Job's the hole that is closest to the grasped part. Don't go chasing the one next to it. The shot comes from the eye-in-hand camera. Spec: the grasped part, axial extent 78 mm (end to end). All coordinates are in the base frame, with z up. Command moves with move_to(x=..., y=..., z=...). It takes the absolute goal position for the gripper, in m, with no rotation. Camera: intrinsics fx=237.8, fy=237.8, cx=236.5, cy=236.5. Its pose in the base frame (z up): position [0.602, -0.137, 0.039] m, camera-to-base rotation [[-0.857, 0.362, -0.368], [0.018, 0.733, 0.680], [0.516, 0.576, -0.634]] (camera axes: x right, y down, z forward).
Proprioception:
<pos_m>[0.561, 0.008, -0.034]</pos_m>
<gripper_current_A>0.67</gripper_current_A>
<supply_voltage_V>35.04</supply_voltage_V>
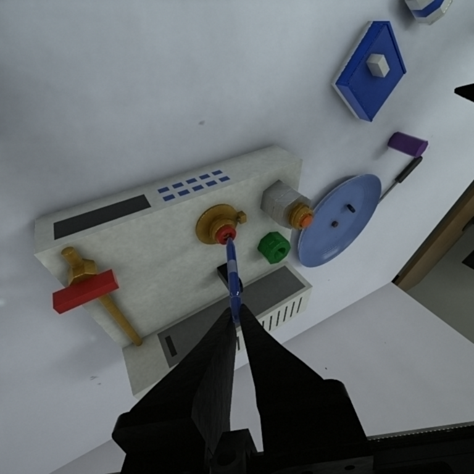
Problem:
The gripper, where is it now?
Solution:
[0.561, 0.008, -0.034]
